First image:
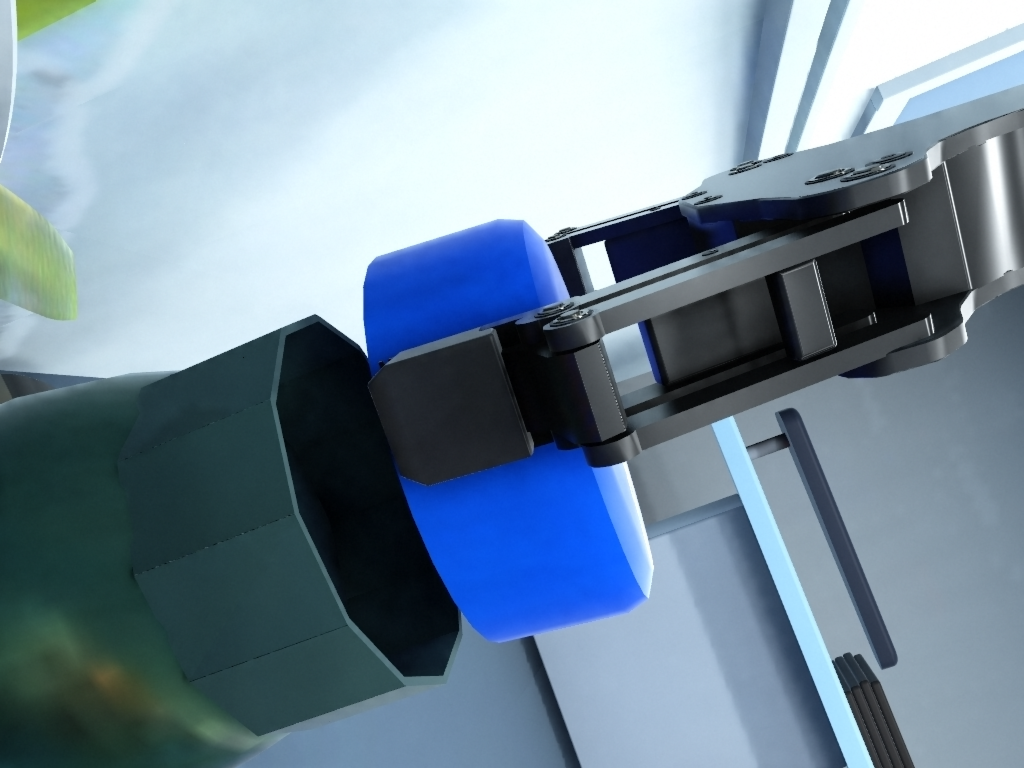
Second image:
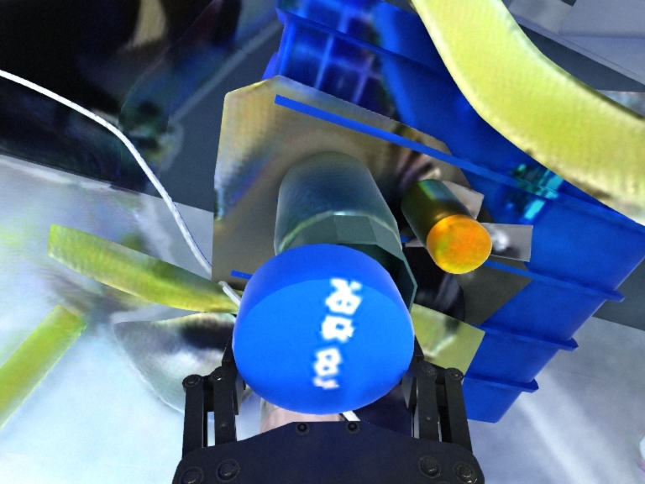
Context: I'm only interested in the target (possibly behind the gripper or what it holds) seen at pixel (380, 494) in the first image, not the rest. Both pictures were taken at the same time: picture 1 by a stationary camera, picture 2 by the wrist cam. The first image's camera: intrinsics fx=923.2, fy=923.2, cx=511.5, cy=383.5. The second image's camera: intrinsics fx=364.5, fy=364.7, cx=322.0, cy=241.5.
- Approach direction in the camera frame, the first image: [-0.91, 0.36, 0.18]
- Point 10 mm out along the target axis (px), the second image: [352, 312]
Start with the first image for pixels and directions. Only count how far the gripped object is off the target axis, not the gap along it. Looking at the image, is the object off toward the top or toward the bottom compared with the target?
It's off toward the top of the image.
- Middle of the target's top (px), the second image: [349, 298]
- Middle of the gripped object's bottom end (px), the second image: [320, 313]
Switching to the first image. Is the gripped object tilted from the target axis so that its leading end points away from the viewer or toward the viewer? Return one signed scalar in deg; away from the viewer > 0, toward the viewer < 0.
-3
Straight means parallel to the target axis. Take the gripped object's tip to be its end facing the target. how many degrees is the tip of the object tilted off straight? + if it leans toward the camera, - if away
+3°
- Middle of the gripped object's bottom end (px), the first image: [445, 445]
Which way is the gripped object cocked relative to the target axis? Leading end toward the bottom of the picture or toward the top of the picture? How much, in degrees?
Up, 4°
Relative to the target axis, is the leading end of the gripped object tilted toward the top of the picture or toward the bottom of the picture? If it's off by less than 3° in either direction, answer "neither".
Up
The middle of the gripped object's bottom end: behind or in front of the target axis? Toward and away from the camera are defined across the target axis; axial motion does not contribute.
Behind
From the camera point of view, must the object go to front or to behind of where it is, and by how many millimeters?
To front, 14.1 mm
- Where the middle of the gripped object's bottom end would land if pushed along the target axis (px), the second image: [319, 299]
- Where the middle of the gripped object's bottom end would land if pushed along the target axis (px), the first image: [396, 464]
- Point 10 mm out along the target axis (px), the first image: [432, 474]
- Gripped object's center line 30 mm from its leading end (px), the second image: [323, 361]
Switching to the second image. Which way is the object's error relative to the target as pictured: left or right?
Left
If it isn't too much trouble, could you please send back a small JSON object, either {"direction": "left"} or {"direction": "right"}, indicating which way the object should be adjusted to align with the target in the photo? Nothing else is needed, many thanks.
{"direction": "right"}
